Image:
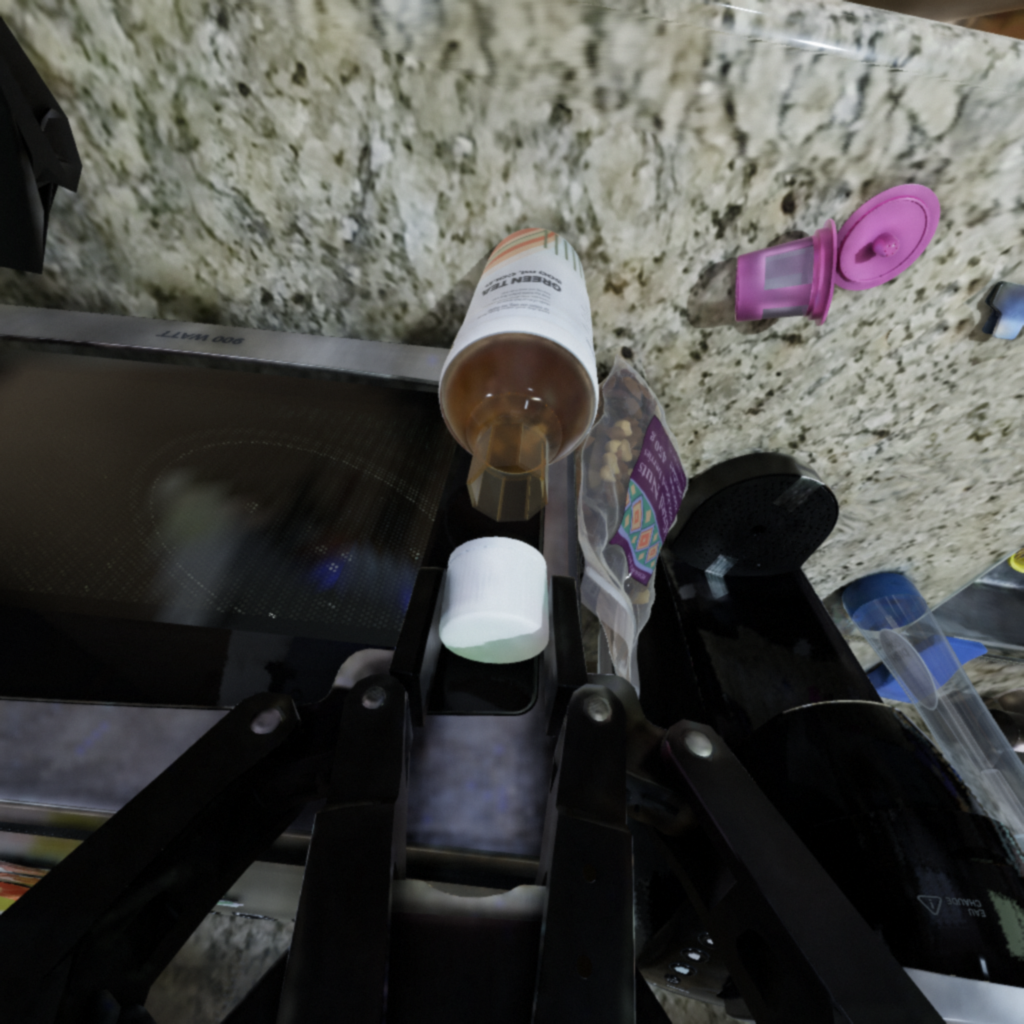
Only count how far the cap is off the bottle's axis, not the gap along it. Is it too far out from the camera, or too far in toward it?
Too far out from the camera, 15.8 mm.
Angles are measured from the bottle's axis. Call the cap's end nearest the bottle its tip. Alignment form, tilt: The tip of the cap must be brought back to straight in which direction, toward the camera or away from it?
The tip must be brought back 5° away from the camera.
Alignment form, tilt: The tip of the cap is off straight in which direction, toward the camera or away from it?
The tip is off straight by 5° toward the camera.
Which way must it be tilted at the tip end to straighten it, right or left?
right
